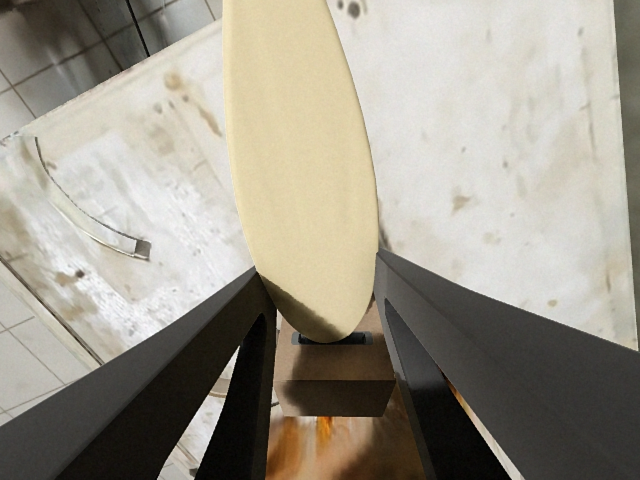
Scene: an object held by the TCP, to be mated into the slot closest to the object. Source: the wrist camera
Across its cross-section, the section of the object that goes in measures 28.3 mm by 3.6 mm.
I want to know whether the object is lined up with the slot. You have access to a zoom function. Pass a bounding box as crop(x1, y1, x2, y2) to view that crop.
crop(160, 130, 490, 460)
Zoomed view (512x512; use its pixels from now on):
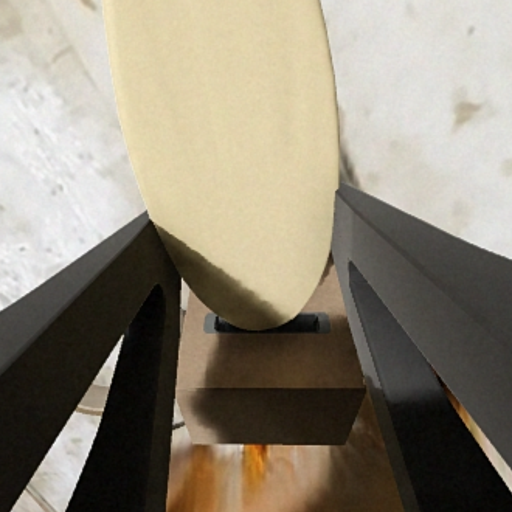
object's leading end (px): (267, 323)
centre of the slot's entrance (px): (266, 322)
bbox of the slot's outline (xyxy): [213, 314, 320, 331]
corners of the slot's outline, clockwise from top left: (215, 314), (317, 314), (320, 331), (213, 331)
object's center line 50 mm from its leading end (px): (245, 199)
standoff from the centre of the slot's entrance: 6 mm
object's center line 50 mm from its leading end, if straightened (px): (267, 176)
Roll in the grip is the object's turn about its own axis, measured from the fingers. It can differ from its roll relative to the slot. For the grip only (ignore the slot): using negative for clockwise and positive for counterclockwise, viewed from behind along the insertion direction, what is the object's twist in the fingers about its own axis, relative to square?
5°
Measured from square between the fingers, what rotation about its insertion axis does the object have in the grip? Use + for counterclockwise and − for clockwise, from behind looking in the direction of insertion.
5°
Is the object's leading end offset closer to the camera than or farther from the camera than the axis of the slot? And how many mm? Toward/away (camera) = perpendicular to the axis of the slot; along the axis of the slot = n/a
closer, 4 mm
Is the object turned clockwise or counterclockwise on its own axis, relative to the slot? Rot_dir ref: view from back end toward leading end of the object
counterclockwise
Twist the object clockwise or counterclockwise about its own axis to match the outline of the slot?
clockwise
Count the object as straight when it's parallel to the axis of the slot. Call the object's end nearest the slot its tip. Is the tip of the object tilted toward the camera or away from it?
away
